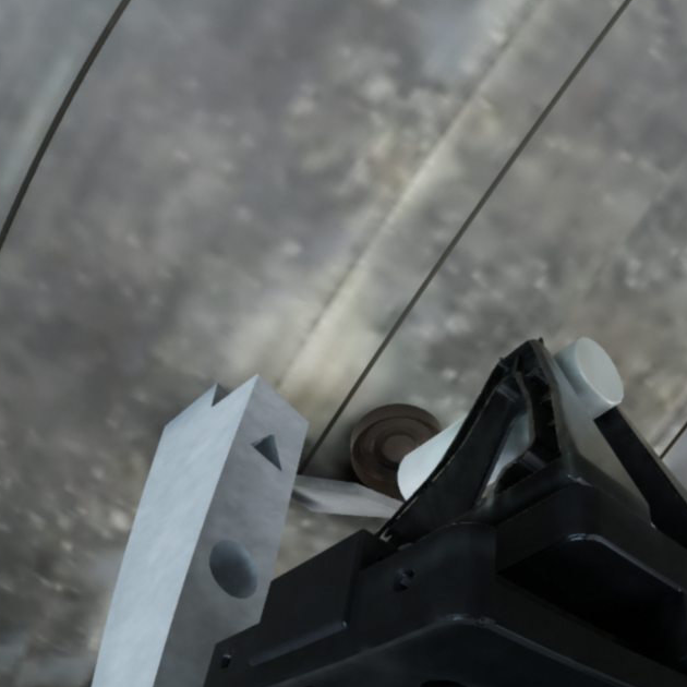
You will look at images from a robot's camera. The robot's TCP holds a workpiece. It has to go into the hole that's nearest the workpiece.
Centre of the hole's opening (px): (234, 568)
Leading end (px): (422, 484)
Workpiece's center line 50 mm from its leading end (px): (554, 404)
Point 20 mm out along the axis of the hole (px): (272, 548)
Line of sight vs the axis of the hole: 46°
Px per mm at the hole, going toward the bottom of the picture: 3.0
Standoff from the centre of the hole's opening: 79 mm
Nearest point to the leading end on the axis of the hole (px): (408, 471)
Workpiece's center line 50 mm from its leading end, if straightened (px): (567, 398)
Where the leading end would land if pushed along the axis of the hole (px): (247, 578)
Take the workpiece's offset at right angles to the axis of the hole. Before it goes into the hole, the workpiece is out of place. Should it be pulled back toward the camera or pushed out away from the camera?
Pulled back
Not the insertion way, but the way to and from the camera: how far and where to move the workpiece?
3 mm closer to the camera
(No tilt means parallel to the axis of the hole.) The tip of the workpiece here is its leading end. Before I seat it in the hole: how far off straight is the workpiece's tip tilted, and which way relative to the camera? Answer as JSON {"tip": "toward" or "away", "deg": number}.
{"tip": "away", "deg": 12}
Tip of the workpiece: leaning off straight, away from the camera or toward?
Away
